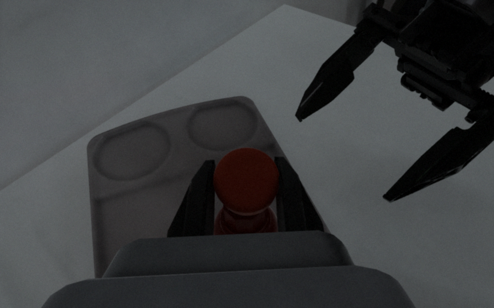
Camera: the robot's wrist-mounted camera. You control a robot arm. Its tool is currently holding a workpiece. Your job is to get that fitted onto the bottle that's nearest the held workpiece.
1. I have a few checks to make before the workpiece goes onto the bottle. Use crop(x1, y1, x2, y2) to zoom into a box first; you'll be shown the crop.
crop(180, 110, 300, 230)
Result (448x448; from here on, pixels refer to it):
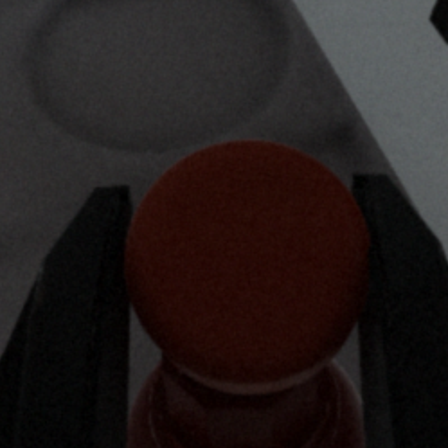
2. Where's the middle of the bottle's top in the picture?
[240, 337]
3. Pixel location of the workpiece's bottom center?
[250, 282]
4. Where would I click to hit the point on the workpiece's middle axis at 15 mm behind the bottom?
[248, 262]
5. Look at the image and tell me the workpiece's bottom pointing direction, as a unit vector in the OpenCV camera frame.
[0.02, 0.26, 0.96]
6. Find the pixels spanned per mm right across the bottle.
6.6
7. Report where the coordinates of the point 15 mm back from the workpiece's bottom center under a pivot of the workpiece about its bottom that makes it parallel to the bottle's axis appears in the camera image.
[246, 216]
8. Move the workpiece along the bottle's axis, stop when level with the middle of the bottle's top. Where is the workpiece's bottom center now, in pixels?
[255, 354]
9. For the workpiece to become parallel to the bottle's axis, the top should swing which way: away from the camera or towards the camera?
Away
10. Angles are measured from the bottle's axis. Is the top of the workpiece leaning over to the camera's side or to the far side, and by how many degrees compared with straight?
To the camera's side, 24 degrees.
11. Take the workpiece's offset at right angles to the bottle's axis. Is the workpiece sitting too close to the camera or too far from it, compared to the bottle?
Too close
